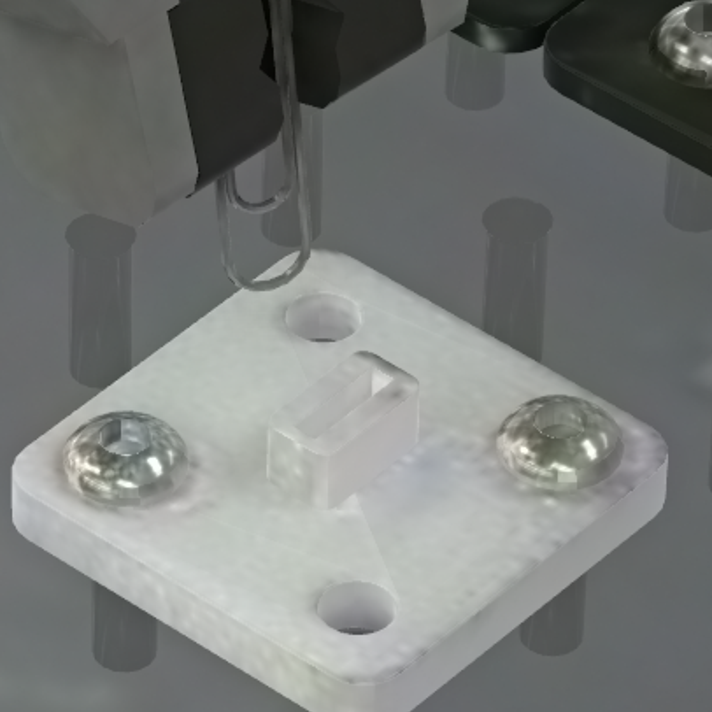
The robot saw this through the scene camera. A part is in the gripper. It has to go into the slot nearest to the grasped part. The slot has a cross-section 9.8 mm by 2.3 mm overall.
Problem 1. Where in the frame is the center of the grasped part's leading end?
(270, 289)
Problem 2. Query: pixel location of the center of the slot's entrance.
(344, 401)
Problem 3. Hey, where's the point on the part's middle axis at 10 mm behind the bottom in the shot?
(261, 187)
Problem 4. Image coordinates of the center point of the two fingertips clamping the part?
(248, 125)
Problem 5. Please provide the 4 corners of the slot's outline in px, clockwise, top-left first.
(293, 425), (372, 365), (393, 378), (315, 437)
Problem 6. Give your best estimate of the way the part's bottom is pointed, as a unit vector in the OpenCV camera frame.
[0.09, 0.79, 0.60]
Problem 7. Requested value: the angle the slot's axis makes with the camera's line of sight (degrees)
48 deg
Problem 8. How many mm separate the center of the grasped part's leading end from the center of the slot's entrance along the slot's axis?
5.9 mm
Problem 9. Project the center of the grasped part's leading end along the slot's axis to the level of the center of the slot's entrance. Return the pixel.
(269, 344)
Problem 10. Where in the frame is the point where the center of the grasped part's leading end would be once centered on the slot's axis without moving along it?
(345, 346)
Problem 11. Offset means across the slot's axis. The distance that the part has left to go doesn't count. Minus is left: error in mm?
-6.1 mm
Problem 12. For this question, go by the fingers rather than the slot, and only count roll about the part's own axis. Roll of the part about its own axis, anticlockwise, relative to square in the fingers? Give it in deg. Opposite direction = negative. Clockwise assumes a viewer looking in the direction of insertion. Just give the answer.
-25
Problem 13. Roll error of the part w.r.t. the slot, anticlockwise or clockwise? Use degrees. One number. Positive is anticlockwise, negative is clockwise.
-30
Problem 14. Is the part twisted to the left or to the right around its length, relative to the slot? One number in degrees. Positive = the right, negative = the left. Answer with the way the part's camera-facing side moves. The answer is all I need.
-30
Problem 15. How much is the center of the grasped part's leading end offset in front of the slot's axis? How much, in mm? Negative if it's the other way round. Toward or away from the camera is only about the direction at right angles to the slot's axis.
-6.7
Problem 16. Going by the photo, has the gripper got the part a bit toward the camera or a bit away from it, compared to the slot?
A bit away from the camera, 6.7 mm.
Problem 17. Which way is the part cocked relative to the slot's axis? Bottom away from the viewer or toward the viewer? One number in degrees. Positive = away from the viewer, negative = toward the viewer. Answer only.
-5
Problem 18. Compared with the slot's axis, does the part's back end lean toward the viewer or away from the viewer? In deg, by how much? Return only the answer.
away, 5 deg
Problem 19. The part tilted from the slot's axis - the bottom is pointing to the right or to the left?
right
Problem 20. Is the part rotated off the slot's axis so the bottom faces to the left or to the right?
right
